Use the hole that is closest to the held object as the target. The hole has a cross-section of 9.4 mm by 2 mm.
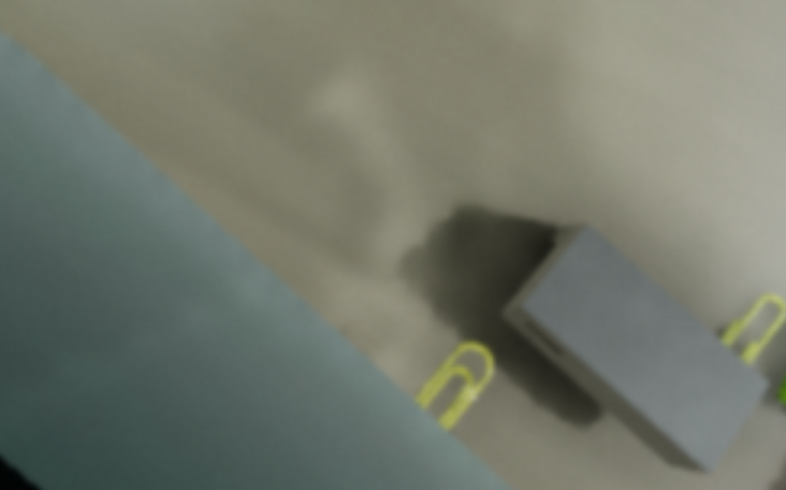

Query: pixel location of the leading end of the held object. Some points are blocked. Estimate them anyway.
(485, 347)
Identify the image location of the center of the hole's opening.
(544, 338)
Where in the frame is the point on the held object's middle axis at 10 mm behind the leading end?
(451, 388)
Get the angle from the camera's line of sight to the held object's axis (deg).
87°
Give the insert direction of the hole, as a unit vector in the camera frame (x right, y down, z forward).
[0.64, -0.69, 0.34]
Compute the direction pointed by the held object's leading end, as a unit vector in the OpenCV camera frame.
[0.65, -0.72, 0.23]
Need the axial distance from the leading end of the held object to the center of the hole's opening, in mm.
8.4 mm
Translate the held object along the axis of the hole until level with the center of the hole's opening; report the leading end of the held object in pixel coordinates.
(512, 314)
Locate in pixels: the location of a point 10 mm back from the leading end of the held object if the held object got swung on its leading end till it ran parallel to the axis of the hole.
(452, 388)
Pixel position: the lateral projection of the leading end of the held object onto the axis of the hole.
(517, 373)
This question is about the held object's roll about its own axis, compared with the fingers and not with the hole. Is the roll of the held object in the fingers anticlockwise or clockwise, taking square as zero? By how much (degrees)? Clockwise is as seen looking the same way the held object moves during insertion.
Can't tell exactly from this view: somewhere between 22° clockwise and 12° anticlockwise. I'd look again from closer, or from another side.
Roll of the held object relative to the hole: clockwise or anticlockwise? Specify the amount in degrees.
Unclear from this view: probably between 17° clockwise and 17° anticlockwise. A closer look or another angle would help.
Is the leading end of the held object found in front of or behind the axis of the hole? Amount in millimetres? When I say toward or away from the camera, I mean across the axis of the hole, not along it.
Unclear from this view: probably between 0.0 mm and 12.0 mm behind. I'd look again from closer, or from another side.
